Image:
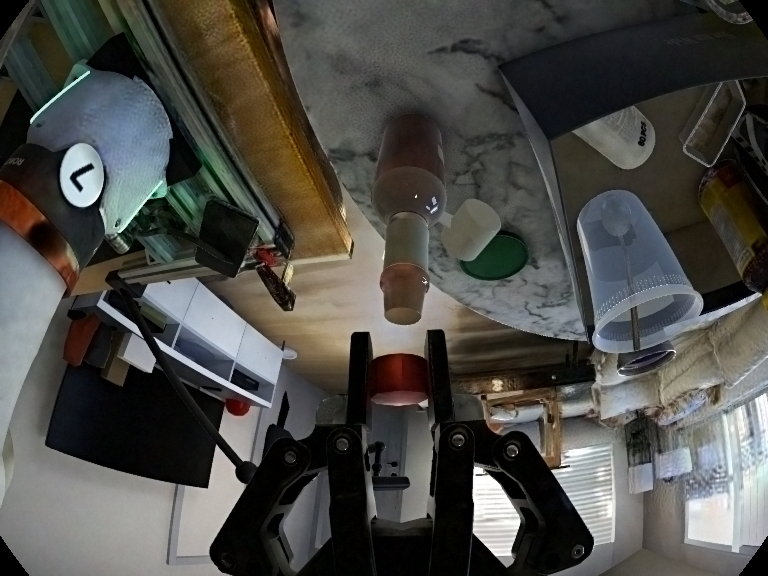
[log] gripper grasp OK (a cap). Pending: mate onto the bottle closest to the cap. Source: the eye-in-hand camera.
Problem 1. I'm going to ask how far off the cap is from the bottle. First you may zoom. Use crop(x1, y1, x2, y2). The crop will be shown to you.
crop(290, 250, 480, 440)
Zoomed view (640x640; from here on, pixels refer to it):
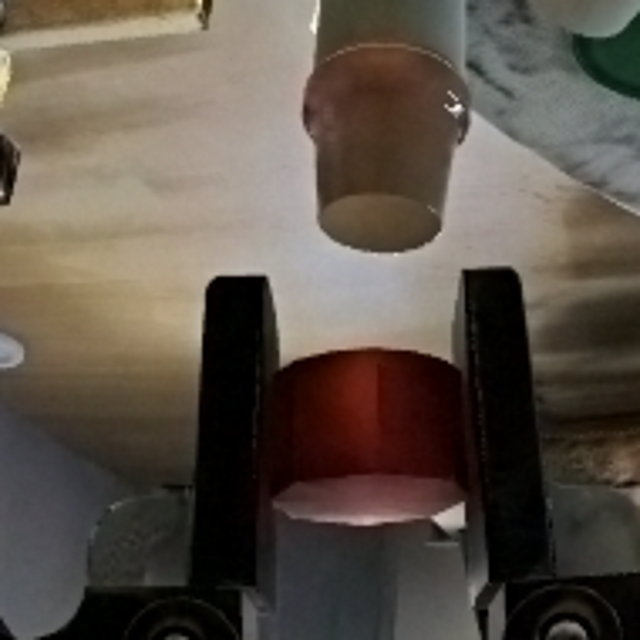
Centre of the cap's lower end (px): (366, 386)
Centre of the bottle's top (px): (379, 225)
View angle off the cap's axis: 68.9°
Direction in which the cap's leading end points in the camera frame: [0.00, -0.82, 0.58]
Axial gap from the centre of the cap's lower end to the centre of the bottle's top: 28.8 mm
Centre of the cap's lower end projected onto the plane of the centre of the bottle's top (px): (380, 186)
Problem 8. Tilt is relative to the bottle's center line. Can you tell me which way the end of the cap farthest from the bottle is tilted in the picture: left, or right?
Right
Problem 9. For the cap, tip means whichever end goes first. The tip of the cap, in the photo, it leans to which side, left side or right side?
left
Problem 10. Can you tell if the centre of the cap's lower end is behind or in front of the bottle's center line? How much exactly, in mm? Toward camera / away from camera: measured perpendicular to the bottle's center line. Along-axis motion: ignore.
In front, 10.9 mm
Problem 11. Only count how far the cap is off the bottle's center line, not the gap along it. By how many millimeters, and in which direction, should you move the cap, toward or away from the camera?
10.9 mm away from the camera
